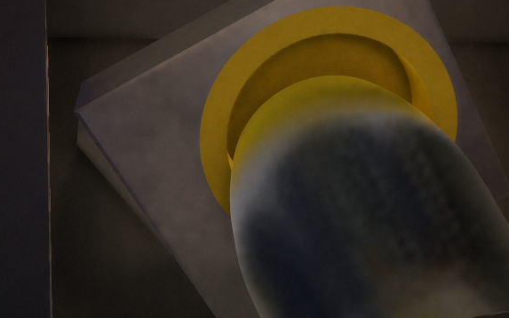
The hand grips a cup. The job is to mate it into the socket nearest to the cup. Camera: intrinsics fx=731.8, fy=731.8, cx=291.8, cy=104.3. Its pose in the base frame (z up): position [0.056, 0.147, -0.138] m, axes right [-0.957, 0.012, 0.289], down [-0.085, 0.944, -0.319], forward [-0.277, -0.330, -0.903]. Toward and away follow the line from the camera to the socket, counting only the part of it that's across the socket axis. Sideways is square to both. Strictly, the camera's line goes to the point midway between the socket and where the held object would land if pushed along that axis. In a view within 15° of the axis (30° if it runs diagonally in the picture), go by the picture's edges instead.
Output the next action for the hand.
Shift the cup 7.6 mm to the right and 10.1 mm nearer to the camera. Then slide it straight in.
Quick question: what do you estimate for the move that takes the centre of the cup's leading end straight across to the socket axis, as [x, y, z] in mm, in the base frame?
[0.3, -9.9, 7.8]
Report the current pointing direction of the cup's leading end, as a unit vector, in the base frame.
[-0.07, -0.61, -0.79]
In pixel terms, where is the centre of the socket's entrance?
(332, 136)
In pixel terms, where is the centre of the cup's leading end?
(328, 167)
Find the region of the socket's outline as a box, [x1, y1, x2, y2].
[226, 33, 432, 230]
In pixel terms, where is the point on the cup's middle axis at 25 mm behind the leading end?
(342, 193)
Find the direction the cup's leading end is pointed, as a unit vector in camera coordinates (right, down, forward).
[-0.17, -0.32, 0.93]
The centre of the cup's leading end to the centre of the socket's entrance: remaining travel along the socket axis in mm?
1.9 mm
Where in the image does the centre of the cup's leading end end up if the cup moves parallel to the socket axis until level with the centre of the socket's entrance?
(327, 165)
